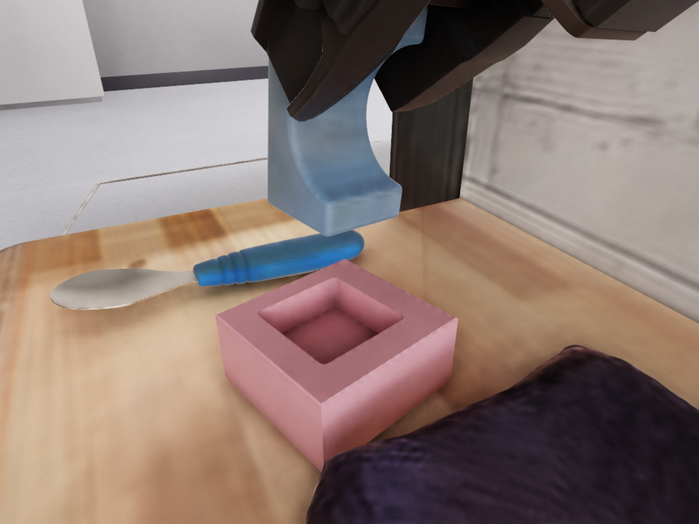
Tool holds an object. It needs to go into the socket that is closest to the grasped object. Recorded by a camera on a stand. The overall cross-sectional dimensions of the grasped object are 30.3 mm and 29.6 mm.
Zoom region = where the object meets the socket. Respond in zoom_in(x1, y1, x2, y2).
zoom_in(120, 0, 530, 410)
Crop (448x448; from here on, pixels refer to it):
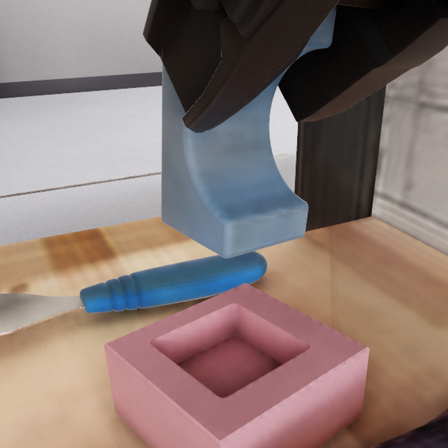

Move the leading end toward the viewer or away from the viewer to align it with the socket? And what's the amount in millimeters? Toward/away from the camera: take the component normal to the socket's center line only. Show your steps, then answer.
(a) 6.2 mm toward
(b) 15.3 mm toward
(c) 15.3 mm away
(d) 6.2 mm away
Leading end at (232, 230), socket at (229, 344)
Gap along the axis ≈ 28.6 mm
Pushed straight in, it lands at (234, 315)
Its miss has a component of 28.5 px away from the viewer
Scale that way ≈ 1.86 px/mm
Offset = 28.5 / 1.86 = 15.3 mm
=> b

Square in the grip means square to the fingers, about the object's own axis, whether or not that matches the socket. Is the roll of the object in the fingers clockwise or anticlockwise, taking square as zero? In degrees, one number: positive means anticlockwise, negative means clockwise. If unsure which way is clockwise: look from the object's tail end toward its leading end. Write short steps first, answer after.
Across its leading end, its midline runs from (190, 241) to (270, 221)
Square in the fingers, that would run from (190, 241) to (270, 221)
So it's rolled about 0°
=> 0

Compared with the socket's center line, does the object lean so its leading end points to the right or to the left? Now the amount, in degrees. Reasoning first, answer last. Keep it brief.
Leading end at (232, 230)
30 mm back along its center line: (240, 122)
If it were straight, that would be at (229, 123)
The difference has a component of 10.5 px to the right
At about 3.88 px/mm, that's 10.5 / 3.88 = 2.7 mm
Its tail end leans asin(2.7 / 30) = 5° that way, so its leading end points to the left
=> Left, 5°

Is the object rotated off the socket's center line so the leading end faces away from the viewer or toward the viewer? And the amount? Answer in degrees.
Toward, 1°

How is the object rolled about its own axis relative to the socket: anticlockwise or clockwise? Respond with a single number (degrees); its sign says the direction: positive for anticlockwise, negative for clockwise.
-1

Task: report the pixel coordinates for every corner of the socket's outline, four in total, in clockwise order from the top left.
(147, 341), (234, 302), (312, 347), (222, 399)

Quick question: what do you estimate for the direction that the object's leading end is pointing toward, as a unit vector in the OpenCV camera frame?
[-0.08, 0.88, 0.46]

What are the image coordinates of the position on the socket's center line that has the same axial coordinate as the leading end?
(226, 253)
